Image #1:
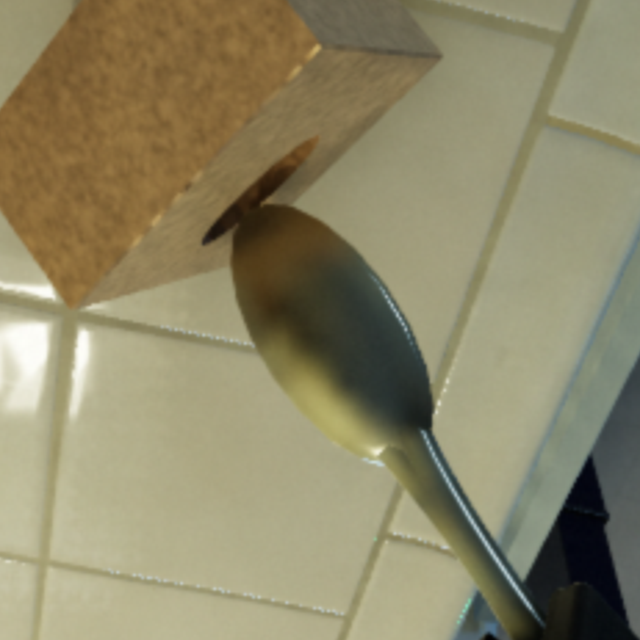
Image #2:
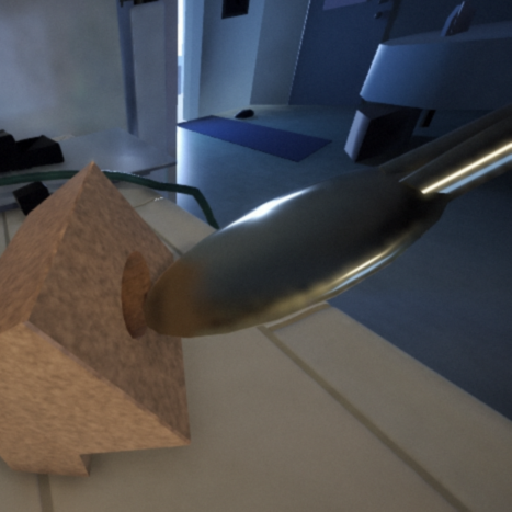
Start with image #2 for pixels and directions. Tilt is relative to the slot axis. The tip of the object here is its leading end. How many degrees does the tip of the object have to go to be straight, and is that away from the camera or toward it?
4°, toward the camera

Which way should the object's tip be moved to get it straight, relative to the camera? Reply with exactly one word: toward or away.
toward

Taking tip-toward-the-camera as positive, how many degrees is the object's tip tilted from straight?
-4 degrees

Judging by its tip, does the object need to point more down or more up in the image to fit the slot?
up

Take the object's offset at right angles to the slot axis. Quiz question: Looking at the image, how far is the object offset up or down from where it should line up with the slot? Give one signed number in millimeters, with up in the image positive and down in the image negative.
-7 mm

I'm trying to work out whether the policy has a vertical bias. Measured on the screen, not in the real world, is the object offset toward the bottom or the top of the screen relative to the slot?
Bottom

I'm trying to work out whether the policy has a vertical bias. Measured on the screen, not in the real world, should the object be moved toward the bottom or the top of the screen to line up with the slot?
Top

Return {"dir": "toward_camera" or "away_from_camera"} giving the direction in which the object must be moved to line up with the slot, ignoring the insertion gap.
{"dir": "away_from_camera"}

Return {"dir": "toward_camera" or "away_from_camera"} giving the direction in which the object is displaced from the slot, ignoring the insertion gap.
{"dir": "toward_camera"}
